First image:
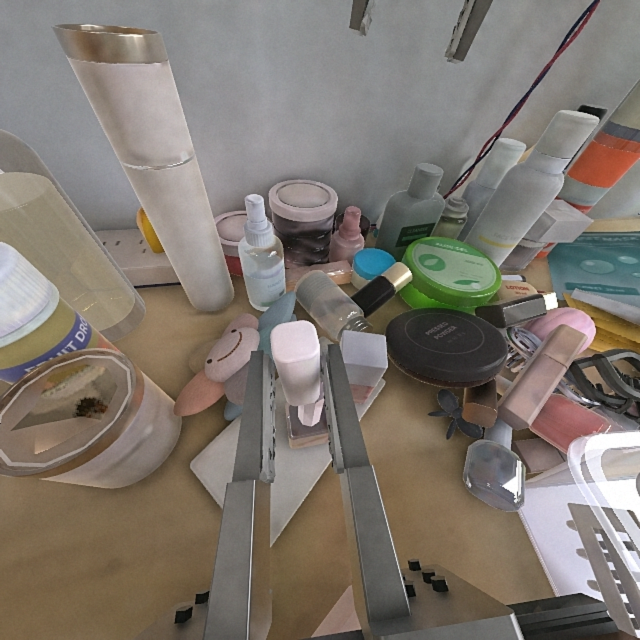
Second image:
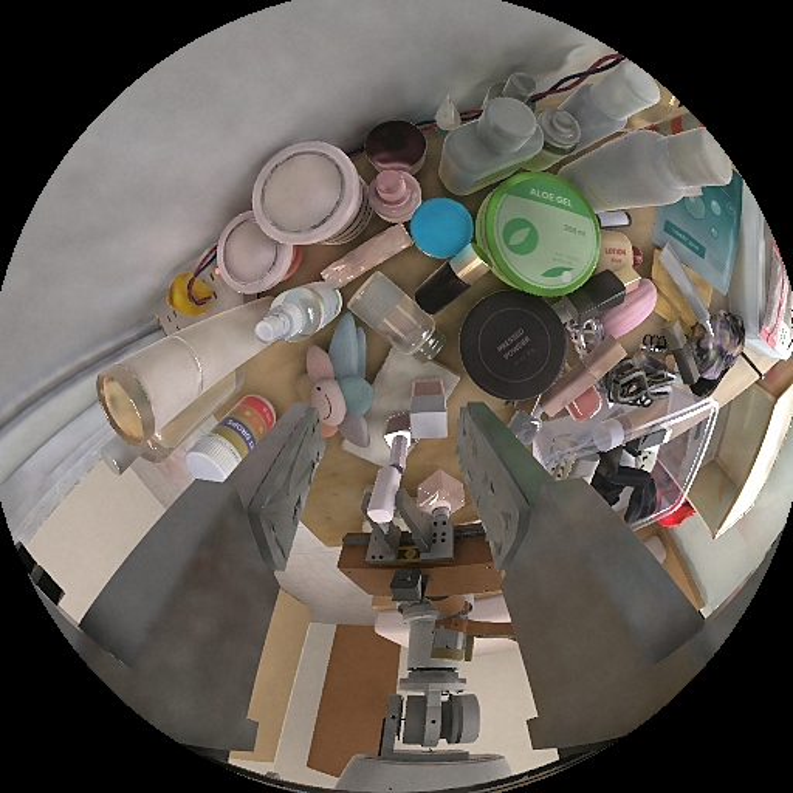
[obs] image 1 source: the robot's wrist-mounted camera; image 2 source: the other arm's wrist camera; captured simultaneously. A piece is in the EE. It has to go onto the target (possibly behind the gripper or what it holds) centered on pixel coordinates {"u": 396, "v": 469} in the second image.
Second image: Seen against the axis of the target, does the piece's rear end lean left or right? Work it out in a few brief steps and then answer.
Leading end at (389, 473)
30 mm back along its center line: (382, 502)
If it were straight, that would be at (385, 501)
The difference has a component of 2.5 px left
At about 1.37 px/mm, that's 2.5 / 1.37 = 1.8 mm
Its rear end leans asin(1.8 / 30) = 3° that way, so its leading end points right
Final answer: Left
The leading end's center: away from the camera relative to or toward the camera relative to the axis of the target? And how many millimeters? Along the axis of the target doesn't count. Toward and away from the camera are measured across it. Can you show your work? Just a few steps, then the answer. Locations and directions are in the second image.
The second image: leading end at (389, 473), target at (396, 469)
The first image: leading end at (301, 388), target at (312, 388)
Let g be the gap along the axis, d the offset away from the second image's camera, and s the offset to the right in the second image
s ≈ -4.7 mm
In the second image it looks 4.1 mm out along the axis: 0.68 g + 0.73 d + 0.01 s = 4.1
In the first image it looks -0.4 mm out along the axis: 0.39 g - 0.9 d - 0.22 s = -0.4
Solving: g = 3.0 mm, d = 2.9 mm
Final answer: Away, 2.9 mm
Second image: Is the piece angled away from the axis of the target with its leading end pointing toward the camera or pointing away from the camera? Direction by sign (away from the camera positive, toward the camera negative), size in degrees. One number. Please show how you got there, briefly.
Leading end at (389, 473)
30 mm back along its center line: (382, 502)
If it were straight, that would be at (385, 501)
The difference has a component of 1.0 px away from the camera
At about 0.86 px/mm, that's 1.0 / 0.86 = 1.2 mm
Its rear end leans asin(1.2 / 30) = 2° that way, so its leading end points toward the camera
Final answer: -2
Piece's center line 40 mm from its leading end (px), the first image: (295, 344)
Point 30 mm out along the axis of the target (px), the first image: (316, 358)
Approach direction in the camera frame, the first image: [-0.07, 0.62, 0.78]
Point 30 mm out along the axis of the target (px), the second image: (392, 497)
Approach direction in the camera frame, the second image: [0.09, -0.47, 0.88]
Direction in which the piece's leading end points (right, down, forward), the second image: [0.15, -0.49, 0.86]
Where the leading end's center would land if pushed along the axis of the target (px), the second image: (390, 471)
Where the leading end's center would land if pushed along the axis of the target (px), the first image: (301, 390)
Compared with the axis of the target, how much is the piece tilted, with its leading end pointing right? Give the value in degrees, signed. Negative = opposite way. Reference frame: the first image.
4
